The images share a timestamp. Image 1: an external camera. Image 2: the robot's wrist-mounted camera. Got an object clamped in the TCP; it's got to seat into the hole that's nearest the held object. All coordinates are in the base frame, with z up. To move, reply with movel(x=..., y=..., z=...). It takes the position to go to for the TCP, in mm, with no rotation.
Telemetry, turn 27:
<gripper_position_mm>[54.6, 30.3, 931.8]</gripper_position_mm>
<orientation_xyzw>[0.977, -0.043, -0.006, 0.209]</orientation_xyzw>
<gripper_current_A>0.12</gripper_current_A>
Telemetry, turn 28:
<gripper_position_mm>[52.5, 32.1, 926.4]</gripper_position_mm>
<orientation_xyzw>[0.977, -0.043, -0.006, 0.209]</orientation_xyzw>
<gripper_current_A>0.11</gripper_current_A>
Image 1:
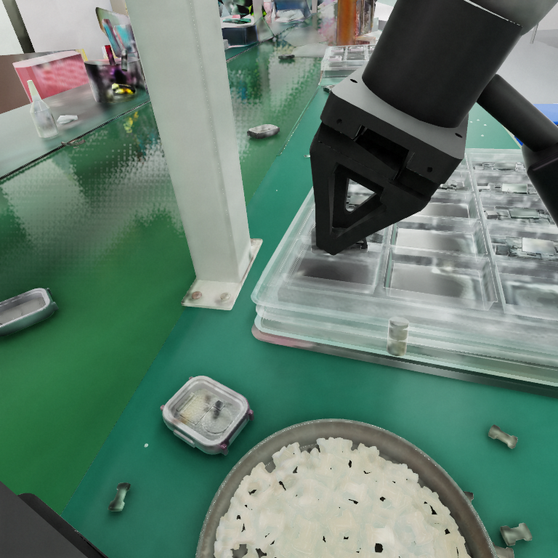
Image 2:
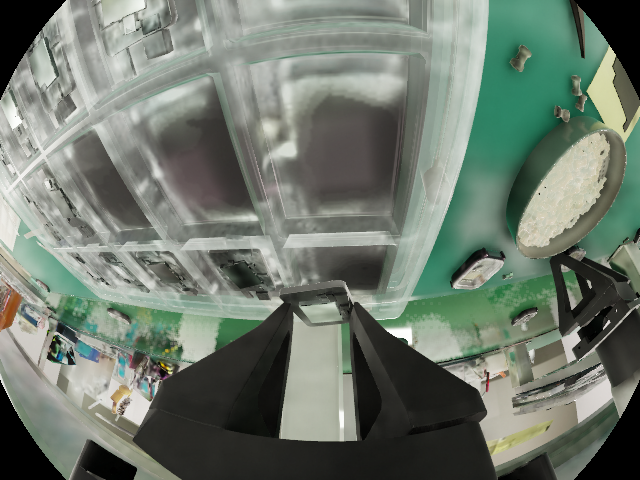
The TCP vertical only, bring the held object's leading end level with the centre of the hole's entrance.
movel(x=52.5, y=32.1, z=916.9)
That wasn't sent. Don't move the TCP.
movel(x=52.5, y=32.1, z=926.4)
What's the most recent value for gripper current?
0.11 A
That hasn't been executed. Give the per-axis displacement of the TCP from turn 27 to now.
[-2.1, 1.8, -5.4]
